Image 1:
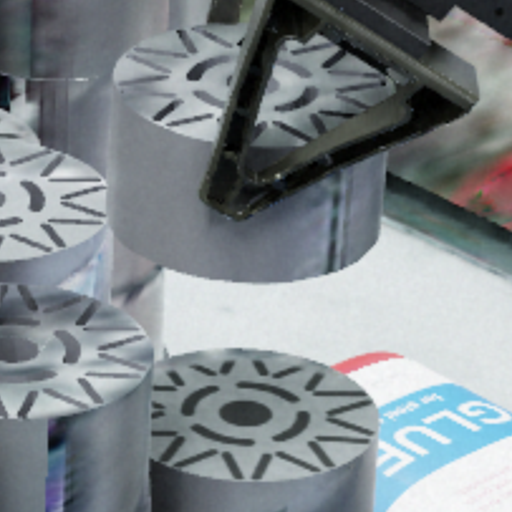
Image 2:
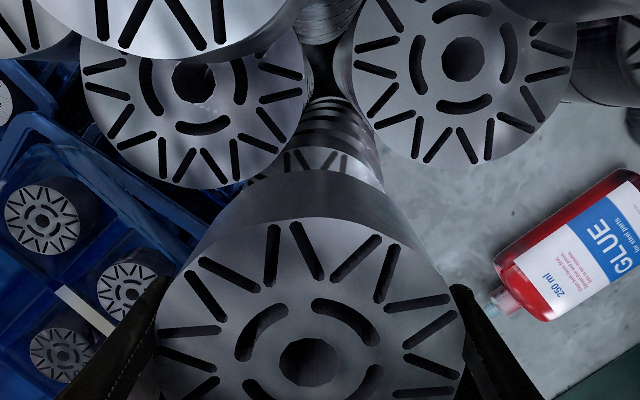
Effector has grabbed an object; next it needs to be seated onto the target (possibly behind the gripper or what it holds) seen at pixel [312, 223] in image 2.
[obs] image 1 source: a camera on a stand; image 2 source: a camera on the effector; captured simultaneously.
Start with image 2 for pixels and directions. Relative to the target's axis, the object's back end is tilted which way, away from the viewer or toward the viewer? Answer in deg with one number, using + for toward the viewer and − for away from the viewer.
-1
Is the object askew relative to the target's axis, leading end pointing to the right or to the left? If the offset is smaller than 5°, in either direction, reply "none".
none
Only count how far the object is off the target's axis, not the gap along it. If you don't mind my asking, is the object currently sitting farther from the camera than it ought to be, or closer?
closer
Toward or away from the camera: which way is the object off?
Toward the camera
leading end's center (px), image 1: [242, 218]
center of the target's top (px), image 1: [245, 413]
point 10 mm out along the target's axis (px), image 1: [247, 381]
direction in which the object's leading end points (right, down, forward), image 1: [-0.07, 0.87, 0.48]
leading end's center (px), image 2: [312, 277]
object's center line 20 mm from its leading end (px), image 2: [311, 312]
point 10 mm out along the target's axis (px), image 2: [312, 231]
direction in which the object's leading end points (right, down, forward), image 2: [0.00, -0.32, 0.95]
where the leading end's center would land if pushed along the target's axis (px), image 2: [314, 216]
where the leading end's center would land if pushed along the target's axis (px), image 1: [233, 412]
